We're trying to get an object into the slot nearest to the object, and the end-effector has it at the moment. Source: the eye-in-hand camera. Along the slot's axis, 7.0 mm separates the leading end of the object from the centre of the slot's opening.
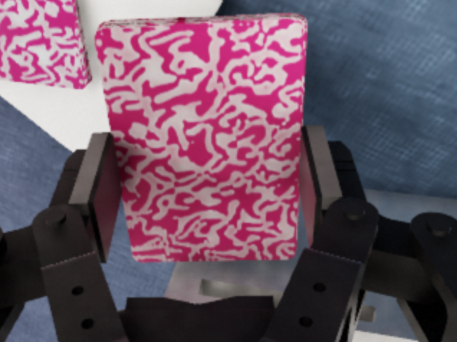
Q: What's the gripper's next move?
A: Swing the object's tail end 3.6° towards the camera, pivoting on its leading end. Turn it 11.9° clockwise, as seen from its tail end. Move the object 24.3 mm right and 12.6 mm towards the camera. Then guide it straight in.

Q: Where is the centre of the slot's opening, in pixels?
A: [284, 300]

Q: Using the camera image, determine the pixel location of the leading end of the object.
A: [213, 258]

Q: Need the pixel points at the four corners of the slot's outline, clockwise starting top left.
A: [201, 278], [375, 306], [375, 323], [197, 294]

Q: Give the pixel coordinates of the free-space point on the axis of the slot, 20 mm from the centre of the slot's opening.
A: [286, 259]

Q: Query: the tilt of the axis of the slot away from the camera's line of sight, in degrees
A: 39.2°

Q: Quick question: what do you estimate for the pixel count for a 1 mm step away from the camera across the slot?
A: 2.3

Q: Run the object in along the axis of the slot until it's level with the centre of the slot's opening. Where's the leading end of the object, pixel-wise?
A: [214, 271]
